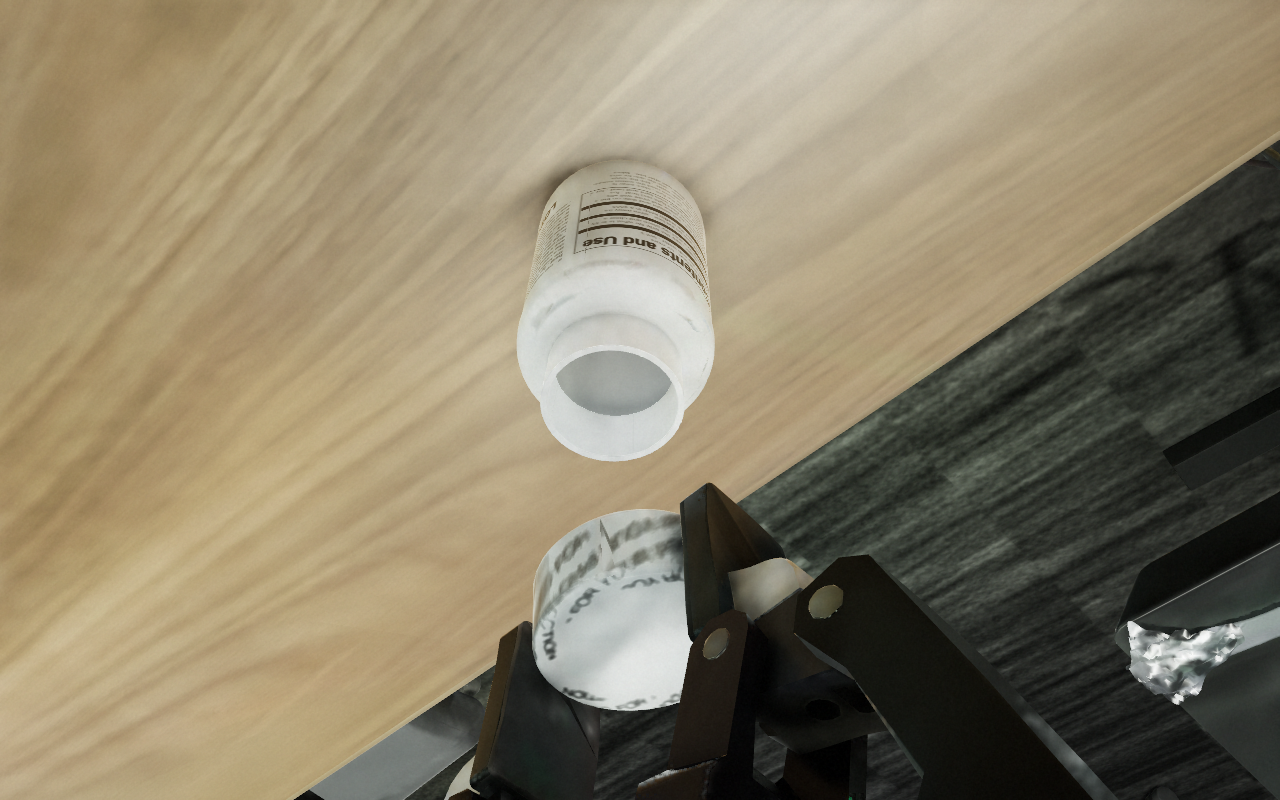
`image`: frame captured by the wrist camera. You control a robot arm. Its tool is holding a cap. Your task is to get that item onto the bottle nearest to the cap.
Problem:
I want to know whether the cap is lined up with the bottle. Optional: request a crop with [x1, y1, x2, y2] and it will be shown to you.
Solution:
[410, 220, 890, 700]
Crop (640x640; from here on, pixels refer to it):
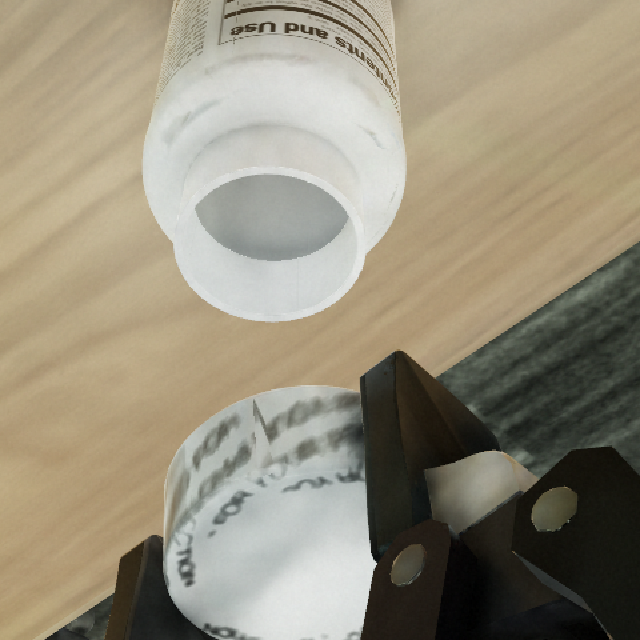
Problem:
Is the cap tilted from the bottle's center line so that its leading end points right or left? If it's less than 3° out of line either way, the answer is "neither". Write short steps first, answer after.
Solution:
Leading end at x=299, y=478
10 mm back along its center line: x=306, y=530
If it were straight, that would be at x=298, y=530
The difference has a component of 7.9 px right
At about 7.16 px/mm, that's 7.9 / 7.16 = 1.1 mm
Its rear end leans asin(1.1 / 10) = 6° that way, so its leading end points left
So: Left
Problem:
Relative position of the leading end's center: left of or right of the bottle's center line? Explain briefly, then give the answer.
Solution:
Leading end at x=299, y=478, bottle at x=270, y=248
Gap along the axis ≈ 36.0 mm
Pushed straight on, it lands at x=302, y=320
Its miss has a component of 35.3 px right
Scale that way ≈ 6.07 px/mm
Offset = 35.3 / 6.07 = 5.8 mm
So: Right
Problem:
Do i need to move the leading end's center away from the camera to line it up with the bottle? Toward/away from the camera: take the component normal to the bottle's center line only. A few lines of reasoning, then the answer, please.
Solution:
Leading end at x=299, y=478, bottle at x=270, y=248
Gap along the axis ≈ 36.0 mm
Pushed straight on, it lands at x=302, y=320
Its miss has a component of 71.6 px away from the camera
Scale that way ≈ 4.79 px/mm
Offset = 71.6 / 4.79 = 14.9 mm
So: No
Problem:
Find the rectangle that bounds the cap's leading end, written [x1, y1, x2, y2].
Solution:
[165, 379, 431, 566]
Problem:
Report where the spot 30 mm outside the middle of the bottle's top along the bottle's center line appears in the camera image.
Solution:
x=263, y=372
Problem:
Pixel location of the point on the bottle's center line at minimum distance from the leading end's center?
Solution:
x=261, y=401
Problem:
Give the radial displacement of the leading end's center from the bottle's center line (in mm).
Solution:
16.0 mm
